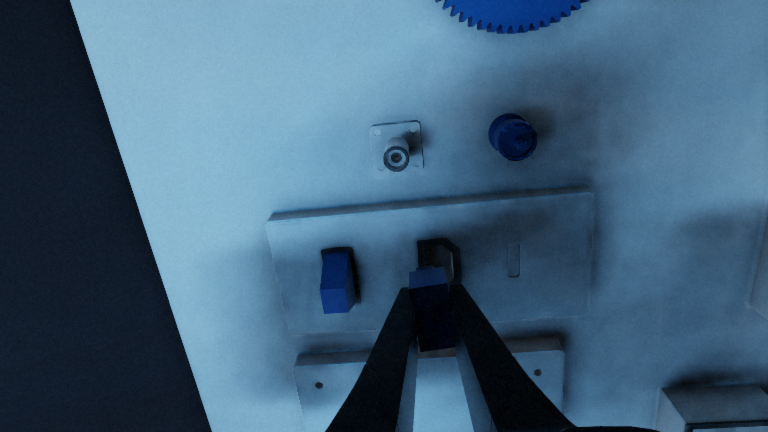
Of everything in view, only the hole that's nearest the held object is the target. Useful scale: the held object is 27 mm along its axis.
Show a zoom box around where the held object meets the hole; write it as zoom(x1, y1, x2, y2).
zoom(340, 210, 490, 360)
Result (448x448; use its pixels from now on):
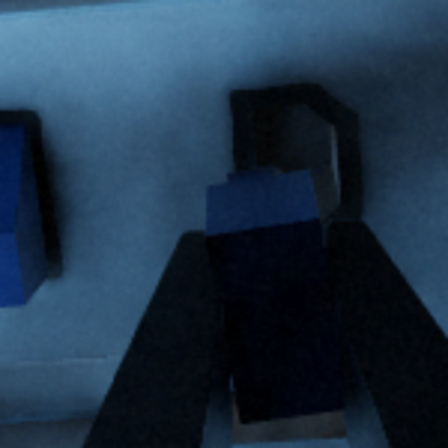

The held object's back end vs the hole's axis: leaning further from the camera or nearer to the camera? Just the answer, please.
Nearer

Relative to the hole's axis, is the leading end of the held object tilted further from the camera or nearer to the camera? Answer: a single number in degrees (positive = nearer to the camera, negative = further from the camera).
-11

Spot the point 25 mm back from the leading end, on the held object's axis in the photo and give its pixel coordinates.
(278, 316)

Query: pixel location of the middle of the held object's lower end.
(269, 232)

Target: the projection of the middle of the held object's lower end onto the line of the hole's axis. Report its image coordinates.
(301, 194)

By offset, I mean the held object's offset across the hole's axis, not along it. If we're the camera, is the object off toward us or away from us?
away from us

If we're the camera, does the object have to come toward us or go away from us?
toward us

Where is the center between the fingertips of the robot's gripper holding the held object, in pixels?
(262, 256)

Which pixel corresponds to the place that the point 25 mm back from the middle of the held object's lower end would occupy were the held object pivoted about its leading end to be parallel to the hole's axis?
(282, 355)

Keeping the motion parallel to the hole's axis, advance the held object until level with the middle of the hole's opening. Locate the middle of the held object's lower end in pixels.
(267, 209)

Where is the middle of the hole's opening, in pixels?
(298, 172)

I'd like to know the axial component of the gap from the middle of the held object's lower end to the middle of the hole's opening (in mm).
5.6 mm

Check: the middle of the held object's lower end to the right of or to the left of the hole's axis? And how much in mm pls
Left, 4.4 mm

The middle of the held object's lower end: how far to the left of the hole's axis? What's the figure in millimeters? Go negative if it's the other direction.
4.4
